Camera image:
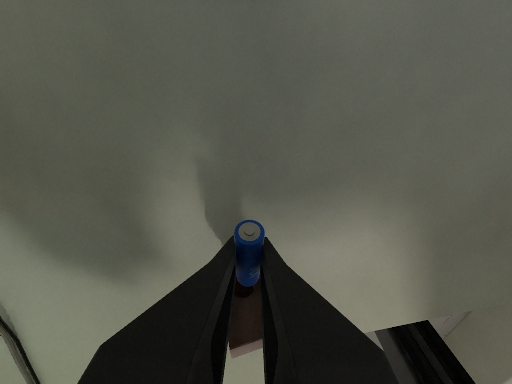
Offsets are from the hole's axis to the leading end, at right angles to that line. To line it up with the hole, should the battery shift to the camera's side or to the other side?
the camera's side
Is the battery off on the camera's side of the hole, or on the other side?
the other side
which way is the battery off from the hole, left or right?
right
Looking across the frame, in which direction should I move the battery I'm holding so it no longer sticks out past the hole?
To the left.
